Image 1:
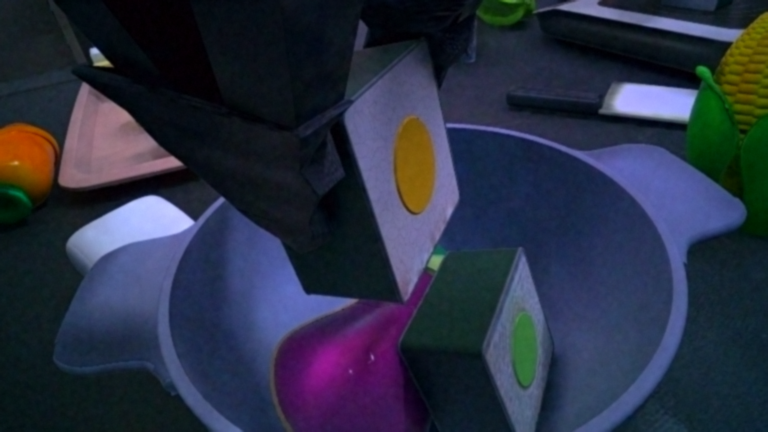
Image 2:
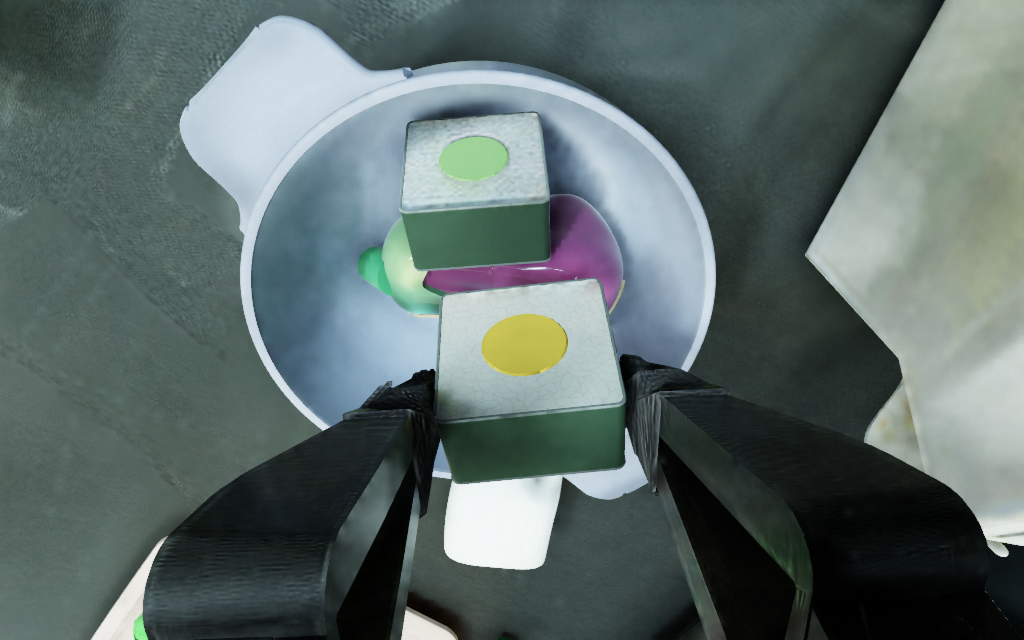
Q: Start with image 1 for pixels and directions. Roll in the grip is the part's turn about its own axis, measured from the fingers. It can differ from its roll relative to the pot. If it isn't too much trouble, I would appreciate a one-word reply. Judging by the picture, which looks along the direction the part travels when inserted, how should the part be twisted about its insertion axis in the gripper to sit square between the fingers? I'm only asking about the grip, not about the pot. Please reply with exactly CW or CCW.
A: CW
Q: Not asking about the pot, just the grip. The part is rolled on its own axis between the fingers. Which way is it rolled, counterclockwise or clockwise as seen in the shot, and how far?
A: Counterclockwise, 5°
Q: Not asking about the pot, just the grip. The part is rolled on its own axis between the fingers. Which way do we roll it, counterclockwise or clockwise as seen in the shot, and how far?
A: Clockwise, 5°
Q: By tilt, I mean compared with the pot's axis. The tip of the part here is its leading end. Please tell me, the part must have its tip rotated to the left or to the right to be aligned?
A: To the left.
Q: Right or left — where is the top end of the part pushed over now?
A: It is pushed over to the left.
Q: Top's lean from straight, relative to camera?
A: 5° away from the camera.
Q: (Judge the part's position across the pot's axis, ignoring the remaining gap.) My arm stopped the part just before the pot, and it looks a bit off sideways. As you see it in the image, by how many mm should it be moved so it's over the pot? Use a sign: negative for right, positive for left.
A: -4 mm
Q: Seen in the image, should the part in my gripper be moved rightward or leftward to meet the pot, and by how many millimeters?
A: Rightward, 4 mm
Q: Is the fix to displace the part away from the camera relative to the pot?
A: Yes
